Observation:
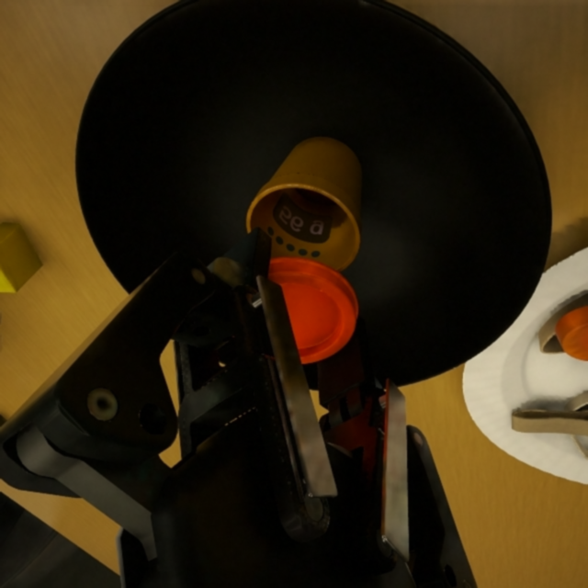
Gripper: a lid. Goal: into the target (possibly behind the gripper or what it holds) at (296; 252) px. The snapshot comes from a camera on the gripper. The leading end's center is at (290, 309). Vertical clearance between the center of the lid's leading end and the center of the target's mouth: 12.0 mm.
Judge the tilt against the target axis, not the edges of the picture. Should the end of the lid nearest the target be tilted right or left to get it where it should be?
right
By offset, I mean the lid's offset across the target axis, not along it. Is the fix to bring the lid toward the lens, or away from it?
Toward the lens, 18 mm.
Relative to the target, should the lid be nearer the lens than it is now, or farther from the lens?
Nearer
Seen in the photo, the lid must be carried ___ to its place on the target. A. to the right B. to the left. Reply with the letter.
B
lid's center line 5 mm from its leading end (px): (290, 318)
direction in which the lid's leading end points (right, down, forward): [0.01, -0.69, 0.73]
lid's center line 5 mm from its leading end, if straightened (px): (288, 318)
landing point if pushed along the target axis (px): (297, 288)
